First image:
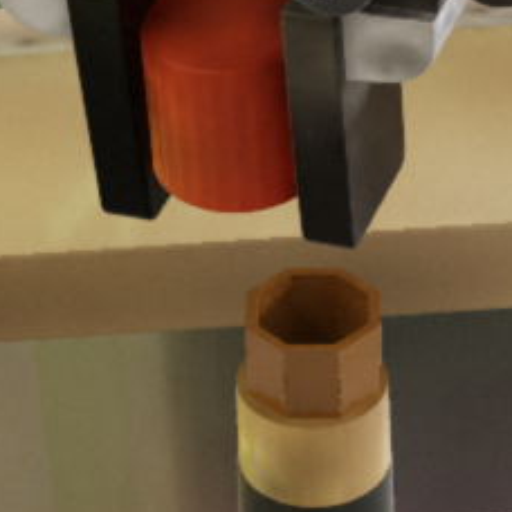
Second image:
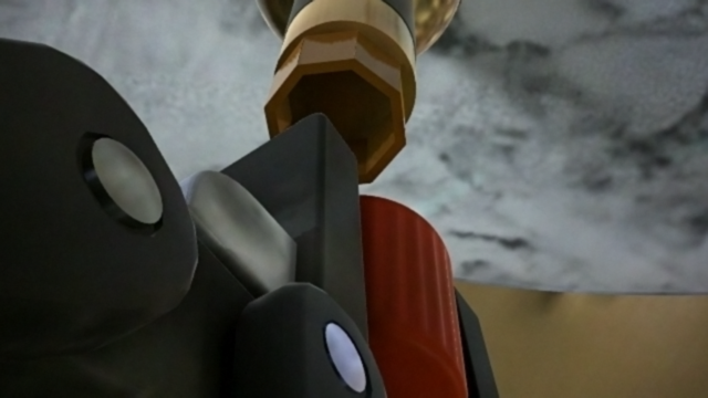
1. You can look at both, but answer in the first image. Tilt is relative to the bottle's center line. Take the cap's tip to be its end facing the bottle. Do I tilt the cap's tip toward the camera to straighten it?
Yes.
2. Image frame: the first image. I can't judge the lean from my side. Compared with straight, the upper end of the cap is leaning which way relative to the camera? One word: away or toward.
toward
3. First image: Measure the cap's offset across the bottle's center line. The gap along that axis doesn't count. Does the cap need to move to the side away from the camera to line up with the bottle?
No
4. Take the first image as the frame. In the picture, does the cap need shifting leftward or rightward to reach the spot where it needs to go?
It needs shifting rightward.
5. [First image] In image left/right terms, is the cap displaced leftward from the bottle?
Yes
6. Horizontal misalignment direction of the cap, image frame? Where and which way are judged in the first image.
left
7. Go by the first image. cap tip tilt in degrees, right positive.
3
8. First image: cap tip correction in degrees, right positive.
-3
